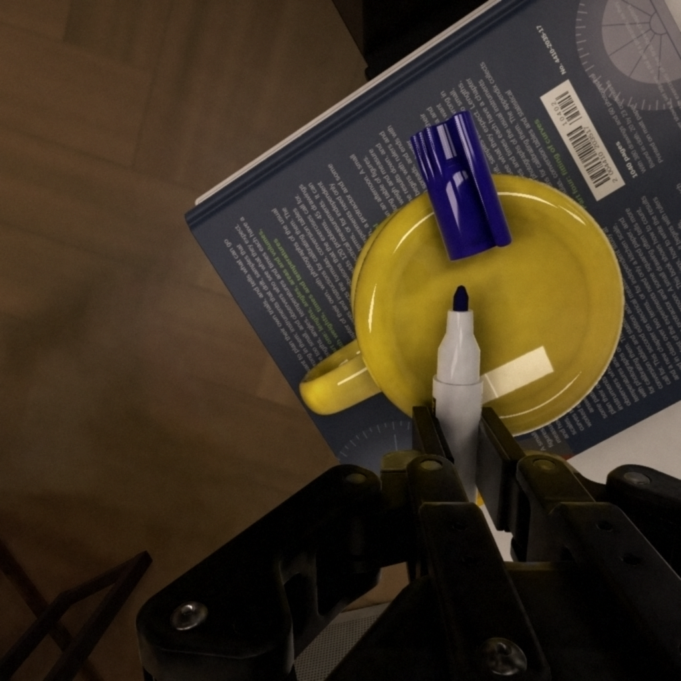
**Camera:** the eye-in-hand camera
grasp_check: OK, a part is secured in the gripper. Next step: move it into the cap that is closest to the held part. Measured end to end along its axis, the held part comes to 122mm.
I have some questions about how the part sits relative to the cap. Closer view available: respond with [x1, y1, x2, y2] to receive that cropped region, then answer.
[420, 210, 590, 380]
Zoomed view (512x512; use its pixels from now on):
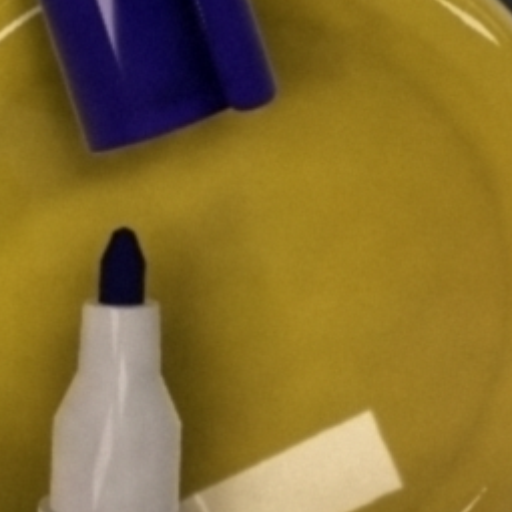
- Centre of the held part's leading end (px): [124, 226]
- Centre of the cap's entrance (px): [166, 127]
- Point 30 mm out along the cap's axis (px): [257, 409]
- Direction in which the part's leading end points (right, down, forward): [-0.01, -0.98, -0.22]
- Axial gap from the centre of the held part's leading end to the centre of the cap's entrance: 7.2 mm
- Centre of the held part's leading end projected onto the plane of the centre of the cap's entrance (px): [100, 155]
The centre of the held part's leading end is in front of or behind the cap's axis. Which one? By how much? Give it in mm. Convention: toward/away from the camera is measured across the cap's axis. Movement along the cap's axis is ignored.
Unclear from this view: probably between 8.0 mm in front and 2.0 mm behind. I'd look again from closer, or from another side.
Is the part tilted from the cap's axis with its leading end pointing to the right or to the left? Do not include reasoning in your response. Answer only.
Right
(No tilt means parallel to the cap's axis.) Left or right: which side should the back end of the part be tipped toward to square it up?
Right
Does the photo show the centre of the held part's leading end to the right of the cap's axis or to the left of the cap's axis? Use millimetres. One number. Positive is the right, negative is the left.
-6.6
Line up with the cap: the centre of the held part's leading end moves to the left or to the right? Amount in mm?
6.6 mm right
